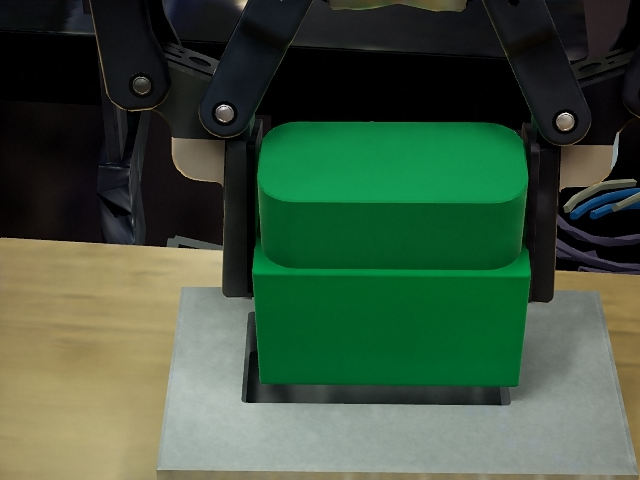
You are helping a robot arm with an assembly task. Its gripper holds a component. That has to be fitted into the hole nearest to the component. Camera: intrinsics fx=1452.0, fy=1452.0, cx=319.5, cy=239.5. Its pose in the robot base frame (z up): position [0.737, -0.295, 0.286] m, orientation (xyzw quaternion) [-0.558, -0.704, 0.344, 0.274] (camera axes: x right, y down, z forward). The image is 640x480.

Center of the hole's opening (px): (374, 356)
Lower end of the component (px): (388, 339)
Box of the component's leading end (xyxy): [259, 294, 519, 387]
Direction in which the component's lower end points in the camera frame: [0.02, 0.73, 0.68]
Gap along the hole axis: 6.5 mm
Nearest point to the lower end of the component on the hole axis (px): (375, 337)
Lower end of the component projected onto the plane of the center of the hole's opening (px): (387, 358)

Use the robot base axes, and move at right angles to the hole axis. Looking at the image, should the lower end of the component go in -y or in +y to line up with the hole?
-y

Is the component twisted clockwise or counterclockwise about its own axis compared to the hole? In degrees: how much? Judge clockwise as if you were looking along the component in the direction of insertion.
Clockwise, 1°

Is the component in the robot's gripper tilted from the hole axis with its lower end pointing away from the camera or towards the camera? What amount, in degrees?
Away, 5°

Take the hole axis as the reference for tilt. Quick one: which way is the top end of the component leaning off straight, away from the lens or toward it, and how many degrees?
Toward the lens, 5°

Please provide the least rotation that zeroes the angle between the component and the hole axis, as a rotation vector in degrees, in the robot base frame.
[0, -5, 0]

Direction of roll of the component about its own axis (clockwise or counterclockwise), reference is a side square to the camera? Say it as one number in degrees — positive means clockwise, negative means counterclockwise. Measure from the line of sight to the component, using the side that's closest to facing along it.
-1

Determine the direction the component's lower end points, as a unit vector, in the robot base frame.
[-0.09, 0.00, -1.00]

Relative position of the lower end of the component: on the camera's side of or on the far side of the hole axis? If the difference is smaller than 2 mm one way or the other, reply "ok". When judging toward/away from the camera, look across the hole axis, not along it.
ok
